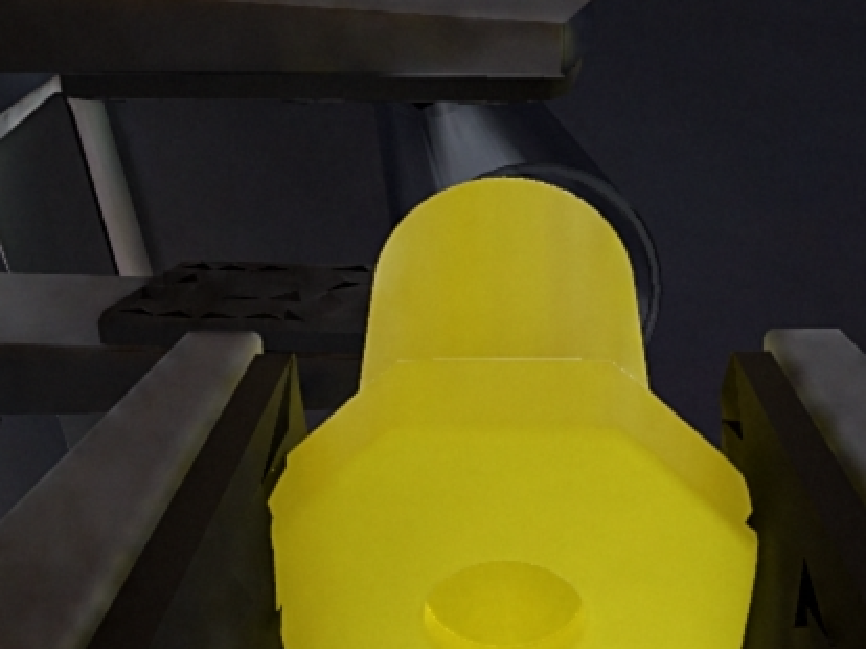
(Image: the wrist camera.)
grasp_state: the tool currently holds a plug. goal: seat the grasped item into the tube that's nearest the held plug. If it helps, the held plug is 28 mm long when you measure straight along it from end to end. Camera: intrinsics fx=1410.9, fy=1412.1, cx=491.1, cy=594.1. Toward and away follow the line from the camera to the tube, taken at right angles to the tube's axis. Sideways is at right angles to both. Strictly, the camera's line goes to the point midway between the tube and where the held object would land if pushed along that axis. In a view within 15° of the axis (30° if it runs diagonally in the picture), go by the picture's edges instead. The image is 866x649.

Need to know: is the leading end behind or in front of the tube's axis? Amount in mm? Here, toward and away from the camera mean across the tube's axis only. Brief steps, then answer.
Leading end at x=503, y=293, tube at x=533, y=299
Gap along the axis ≈ 12.9 mm
Pushed straight in, it lands at x=484, y=243
Its miss has a component of 70.7 px toward the viewer
Scale that way ≈ 13.92 px/mm
Offset = 70.7 / 13.92 = 5.1 mm
Answer: in front, 5.1 mm
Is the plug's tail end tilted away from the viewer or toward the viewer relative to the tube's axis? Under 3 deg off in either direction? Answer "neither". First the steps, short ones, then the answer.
Leading end at x=503, y=293
20 mm back along its center line: x=504, y=506
If it were straight, that would be at x=545, y=402
The difference has a component of 86.8 px away from the viewer
At about 18.36 px/mm, that's 86.8 / 18.36 = 4.7 mm
Its tail end leans asin(4.7 / 20) = 14° that way, so its leading end points toward the viewer
Answer: away
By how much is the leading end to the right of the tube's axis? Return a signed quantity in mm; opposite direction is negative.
-1.6
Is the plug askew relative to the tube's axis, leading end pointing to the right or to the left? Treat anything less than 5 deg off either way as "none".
right
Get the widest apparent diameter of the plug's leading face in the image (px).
259 px
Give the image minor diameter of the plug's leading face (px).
223 px
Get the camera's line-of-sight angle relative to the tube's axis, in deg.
17 deg
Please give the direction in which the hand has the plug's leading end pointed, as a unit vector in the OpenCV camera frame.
[0.01, -0.70, 0.71]
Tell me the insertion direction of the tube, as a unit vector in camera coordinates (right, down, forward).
[-0.10, -0.46, 0.88]
